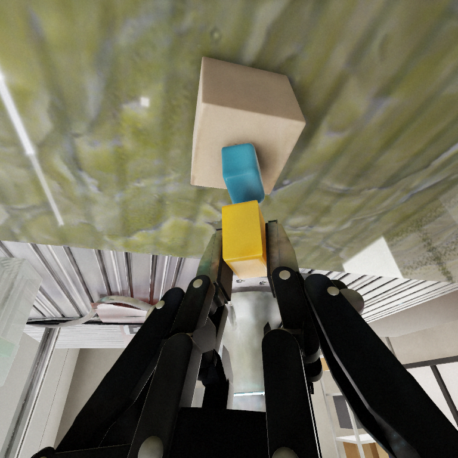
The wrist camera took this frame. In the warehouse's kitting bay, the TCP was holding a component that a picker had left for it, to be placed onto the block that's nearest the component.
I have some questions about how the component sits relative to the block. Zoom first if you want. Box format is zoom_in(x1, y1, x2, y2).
zoom_in(180, 150, 350, 320)
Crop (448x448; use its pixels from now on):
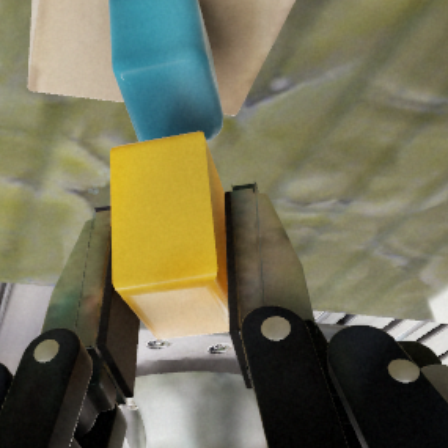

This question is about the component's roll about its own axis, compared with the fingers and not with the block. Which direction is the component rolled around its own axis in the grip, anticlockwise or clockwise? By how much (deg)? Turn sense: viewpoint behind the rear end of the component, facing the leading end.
0°

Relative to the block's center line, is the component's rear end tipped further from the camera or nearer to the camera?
further

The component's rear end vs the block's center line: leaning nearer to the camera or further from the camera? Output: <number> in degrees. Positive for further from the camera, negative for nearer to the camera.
+7

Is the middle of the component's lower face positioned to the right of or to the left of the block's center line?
left

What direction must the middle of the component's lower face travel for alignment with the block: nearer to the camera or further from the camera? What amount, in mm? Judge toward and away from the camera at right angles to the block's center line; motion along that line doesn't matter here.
5 mm nearer

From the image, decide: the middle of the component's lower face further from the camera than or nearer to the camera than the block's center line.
further

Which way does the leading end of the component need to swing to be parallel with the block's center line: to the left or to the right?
left

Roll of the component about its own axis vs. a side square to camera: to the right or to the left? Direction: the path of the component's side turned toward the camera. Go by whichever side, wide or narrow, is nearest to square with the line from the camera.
left

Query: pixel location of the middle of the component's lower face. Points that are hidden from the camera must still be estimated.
(172, 175)

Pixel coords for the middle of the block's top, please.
(173, 114)

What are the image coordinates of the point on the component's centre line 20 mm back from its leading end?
(178, 260)

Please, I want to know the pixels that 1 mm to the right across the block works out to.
4.5

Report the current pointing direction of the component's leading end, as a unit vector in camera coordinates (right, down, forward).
[-0.03, -0.89, 0.46]

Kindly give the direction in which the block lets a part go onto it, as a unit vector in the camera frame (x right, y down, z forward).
[-0.05, -0.82, 0.57]

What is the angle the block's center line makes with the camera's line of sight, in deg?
47

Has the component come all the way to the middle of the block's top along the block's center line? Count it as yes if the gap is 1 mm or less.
no

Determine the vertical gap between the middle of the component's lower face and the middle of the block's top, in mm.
13

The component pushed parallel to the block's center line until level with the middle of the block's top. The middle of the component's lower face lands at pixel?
(167, 130)

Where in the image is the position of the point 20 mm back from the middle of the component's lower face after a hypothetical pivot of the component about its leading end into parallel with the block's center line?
(181, 255)
